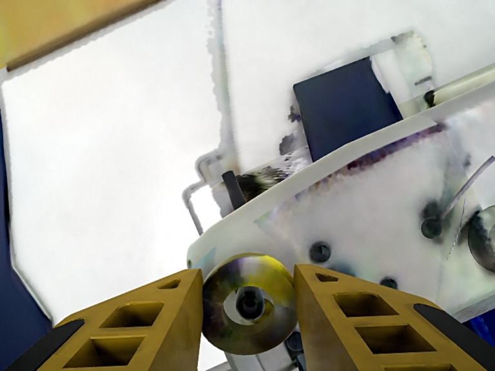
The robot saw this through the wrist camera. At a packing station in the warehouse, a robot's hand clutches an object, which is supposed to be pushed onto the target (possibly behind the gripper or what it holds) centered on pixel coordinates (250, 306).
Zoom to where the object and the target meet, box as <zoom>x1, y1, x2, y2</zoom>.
<zoom>160, 190, 340, 370</zoom>
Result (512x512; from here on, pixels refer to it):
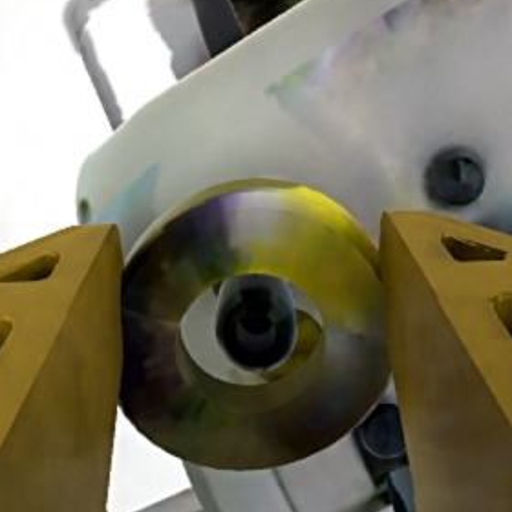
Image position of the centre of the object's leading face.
(248, 316)
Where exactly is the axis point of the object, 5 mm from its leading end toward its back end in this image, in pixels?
(248, 341)
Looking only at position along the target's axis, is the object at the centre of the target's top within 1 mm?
No
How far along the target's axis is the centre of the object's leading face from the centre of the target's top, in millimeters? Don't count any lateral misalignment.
9 mm
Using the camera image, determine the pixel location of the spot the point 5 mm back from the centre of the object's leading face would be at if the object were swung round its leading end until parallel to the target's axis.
(247, 333)
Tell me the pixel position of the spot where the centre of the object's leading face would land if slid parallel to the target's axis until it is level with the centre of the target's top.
(248, 291)
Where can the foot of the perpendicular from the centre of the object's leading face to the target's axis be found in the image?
(257, 360)
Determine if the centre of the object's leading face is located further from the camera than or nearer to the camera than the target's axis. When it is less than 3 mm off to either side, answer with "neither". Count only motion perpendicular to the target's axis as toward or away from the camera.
Nearer
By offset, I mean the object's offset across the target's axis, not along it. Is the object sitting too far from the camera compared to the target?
No
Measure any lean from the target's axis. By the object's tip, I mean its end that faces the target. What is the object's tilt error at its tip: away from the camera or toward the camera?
The tip is off by 11° toward the camera.
